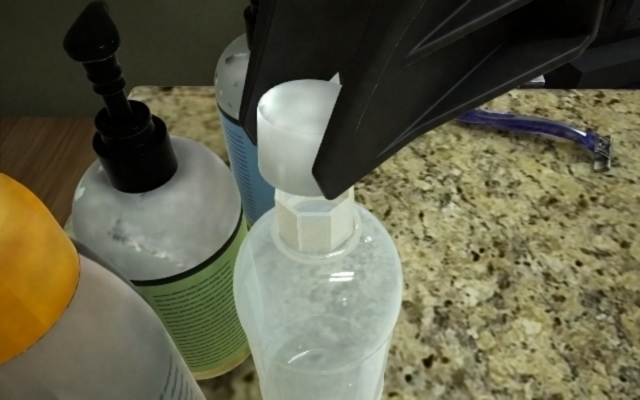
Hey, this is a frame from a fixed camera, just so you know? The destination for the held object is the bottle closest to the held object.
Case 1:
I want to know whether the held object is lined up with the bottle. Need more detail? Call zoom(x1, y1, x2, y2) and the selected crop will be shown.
zoom(220, 40, 420, 240)
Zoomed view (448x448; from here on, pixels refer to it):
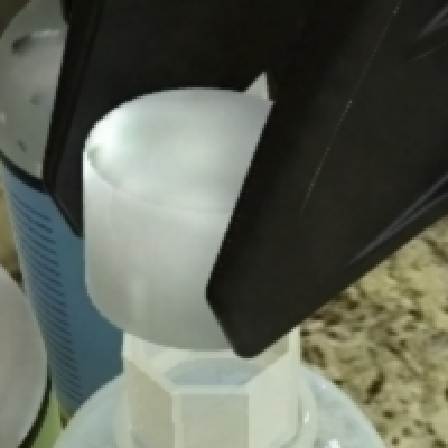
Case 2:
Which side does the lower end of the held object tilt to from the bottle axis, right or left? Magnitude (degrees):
Left, 3.9 deg
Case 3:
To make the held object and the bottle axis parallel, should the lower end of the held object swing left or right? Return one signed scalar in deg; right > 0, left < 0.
+3.9
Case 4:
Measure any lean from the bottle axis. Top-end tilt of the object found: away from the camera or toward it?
The top end is tilted 8.2° away from the camera.
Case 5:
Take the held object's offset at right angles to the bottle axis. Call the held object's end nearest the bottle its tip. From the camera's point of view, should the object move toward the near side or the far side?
Toward the near side.
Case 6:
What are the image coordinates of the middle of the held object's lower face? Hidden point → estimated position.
(202, 278)
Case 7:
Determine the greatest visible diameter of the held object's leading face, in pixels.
232 px
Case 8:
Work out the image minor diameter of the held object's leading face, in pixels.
136 px
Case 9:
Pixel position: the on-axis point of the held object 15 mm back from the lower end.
(206, 173)
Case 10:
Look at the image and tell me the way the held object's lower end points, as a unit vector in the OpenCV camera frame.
[-0.05, 0.77, 0.64]
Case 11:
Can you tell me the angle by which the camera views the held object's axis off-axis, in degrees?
54.2 deg
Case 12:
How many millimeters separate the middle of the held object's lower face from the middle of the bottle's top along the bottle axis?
4.4 mm
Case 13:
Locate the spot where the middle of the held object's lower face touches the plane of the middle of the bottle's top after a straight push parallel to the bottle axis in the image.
(203, 303)
